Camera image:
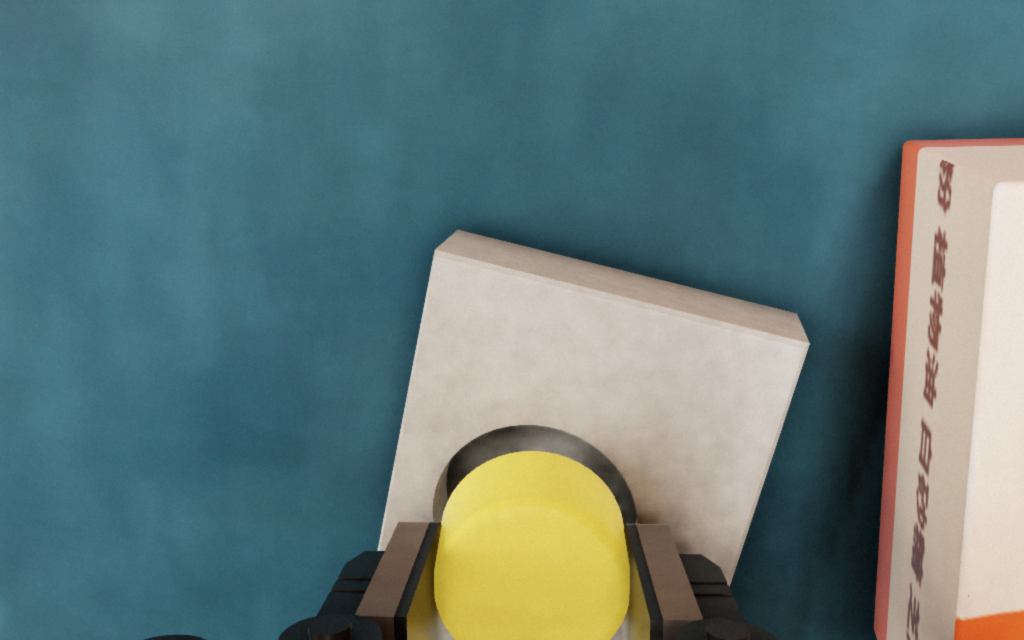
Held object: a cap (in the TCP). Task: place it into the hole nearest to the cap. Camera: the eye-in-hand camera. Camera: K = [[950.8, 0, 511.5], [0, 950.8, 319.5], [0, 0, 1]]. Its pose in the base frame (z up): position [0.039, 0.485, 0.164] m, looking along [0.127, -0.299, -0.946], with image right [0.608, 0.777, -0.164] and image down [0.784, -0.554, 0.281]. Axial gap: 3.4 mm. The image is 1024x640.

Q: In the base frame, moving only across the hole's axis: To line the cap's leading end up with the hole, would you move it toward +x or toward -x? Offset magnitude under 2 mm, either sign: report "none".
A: none
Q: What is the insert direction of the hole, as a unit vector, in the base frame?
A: [0.00, 0.00, -1.00]
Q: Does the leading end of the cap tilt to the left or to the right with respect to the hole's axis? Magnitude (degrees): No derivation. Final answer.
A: 7.8° left
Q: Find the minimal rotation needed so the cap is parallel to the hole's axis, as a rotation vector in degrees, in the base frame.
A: [6, -5, 0]
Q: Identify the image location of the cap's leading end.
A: (532, 534)
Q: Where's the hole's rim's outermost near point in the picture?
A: (560, 429)
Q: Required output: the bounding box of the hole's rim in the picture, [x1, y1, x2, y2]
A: [433, 424, 637, 611]
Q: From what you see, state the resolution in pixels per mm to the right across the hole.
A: 5.8
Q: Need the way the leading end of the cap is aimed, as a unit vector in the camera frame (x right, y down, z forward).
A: [0.02, -0.29, 0.96]
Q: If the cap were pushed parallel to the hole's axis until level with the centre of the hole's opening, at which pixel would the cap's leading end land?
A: (535, 524)
